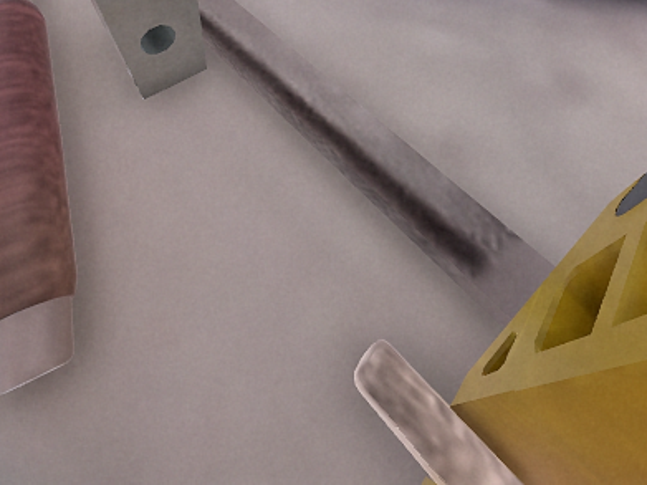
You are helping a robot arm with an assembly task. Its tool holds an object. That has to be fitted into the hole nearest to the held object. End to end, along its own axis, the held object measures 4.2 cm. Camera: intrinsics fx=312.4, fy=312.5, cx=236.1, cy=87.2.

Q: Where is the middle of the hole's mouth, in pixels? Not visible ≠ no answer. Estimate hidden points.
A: (158, 40)
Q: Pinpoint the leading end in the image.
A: (365, 356)
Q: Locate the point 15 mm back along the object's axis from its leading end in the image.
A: (469, 472)
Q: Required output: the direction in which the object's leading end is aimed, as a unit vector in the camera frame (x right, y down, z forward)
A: [-0.66, -0.52, 0.54]
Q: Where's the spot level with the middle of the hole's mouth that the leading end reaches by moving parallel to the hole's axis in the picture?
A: (162, 45)
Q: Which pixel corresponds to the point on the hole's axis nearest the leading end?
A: (368, 362)
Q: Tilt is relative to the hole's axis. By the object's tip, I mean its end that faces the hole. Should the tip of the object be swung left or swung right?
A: It should be swung right.
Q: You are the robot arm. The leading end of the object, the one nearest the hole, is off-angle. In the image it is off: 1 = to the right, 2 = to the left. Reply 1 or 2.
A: 2
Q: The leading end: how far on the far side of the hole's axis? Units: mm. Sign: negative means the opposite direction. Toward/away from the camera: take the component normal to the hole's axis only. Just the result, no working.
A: 3
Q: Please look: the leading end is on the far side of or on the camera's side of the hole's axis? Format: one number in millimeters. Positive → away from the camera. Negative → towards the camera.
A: 3
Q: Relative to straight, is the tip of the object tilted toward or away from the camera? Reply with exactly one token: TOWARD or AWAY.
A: AWAY
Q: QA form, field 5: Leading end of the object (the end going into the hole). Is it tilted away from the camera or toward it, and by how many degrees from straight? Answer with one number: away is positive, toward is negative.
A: 8.4°
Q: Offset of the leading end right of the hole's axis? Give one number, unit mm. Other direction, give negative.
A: 0
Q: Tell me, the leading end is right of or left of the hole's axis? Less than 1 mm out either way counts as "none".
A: none
